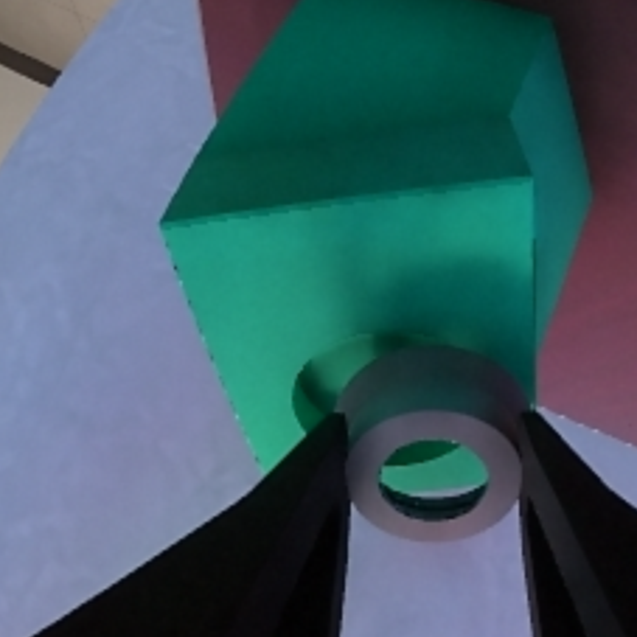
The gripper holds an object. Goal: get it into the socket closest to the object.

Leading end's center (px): (433, 430)
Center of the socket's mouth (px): (391, 406)
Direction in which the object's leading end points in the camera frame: [-0.03, -0.38, 0.92]
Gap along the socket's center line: 6.3 mm
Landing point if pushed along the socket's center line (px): (431, 406)
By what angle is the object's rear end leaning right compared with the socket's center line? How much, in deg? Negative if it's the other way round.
-3
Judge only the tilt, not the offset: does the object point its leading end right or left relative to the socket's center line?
Right
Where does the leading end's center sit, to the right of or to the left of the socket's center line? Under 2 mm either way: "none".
Right
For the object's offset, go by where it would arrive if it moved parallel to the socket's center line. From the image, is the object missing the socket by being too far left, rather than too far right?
No
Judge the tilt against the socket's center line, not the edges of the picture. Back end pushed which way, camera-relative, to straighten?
Away from the camera.
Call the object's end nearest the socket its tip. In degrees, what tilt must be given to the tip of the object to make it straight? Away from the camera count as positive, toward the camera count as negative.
-12°
